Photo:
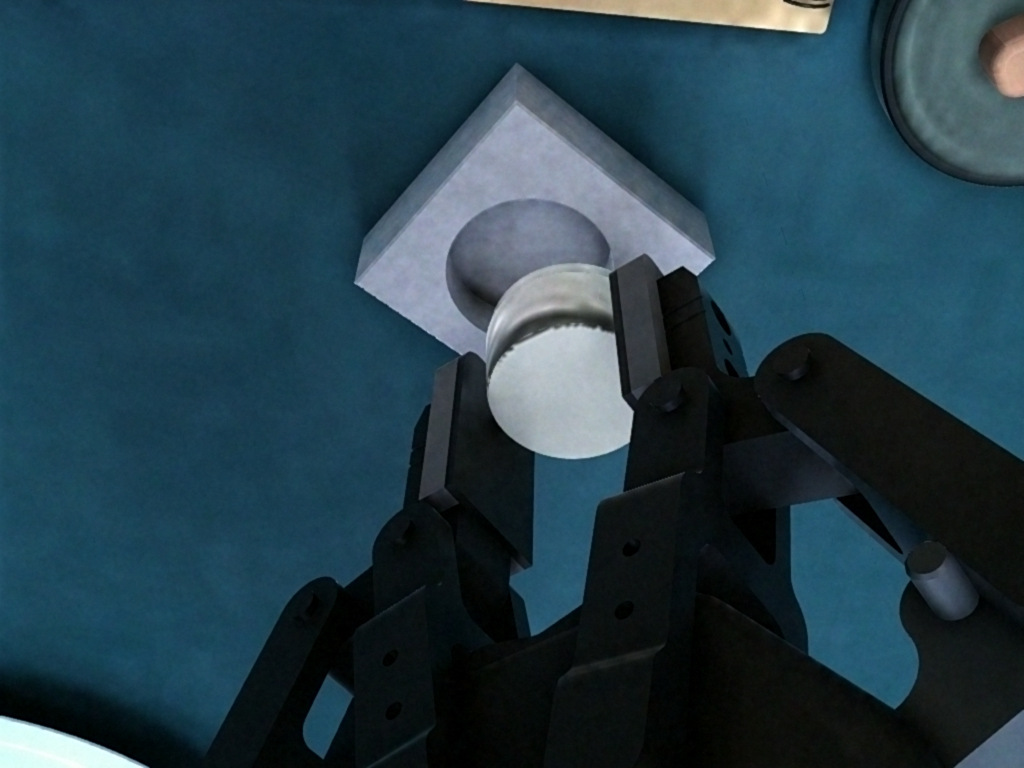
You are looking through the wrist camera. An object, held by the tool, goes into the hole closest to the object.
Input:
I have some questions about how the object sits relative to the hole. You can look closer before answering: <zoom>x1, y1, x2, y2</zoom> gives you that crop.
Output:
<zoom>360, 90, 770, 500</zoom>
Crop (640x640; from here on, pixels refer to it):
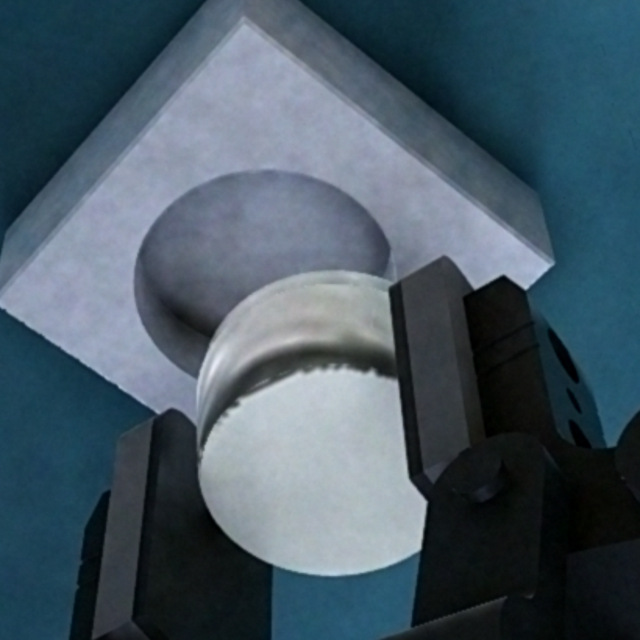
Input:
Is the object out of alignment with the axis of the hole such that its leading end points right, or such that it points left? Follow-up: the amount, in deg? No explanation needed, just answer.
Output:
right, 1°
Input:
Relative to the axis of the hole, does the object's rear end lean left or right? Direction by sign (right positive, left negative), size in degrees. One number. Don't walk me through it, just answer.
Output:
-1
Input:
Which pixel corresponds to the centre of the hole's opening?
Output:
(265, 287)
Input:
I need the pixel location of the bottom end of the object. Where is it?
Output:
(330, 378)
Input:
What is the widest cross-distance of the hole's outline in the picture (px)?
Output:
263 px
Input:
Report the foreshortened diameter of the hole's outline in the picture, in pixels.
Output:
225 px
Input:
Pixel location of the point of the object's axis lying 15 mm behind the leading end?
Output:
(333, 454)
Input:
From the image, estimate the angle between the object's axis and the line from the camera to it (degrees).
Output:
35°
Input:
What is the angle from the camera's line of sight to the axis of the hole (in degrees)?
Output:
31°
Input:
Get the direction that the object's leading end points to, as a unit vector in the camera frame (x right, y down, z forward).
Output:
[0.02, -0.60, 0.80]
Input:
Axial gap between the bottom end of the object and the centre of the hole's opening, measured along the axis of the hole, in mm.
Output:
21.0 mm
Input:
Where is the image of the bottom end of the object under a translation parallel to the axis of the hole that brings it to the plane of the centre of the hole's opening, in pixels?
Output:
(325, 285)
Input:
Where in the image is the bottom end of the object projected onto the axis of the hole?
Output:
(265, 380)
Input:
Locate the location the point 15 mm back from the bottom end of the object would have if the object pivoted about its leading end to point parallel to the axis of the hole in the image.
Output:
(335, 454)
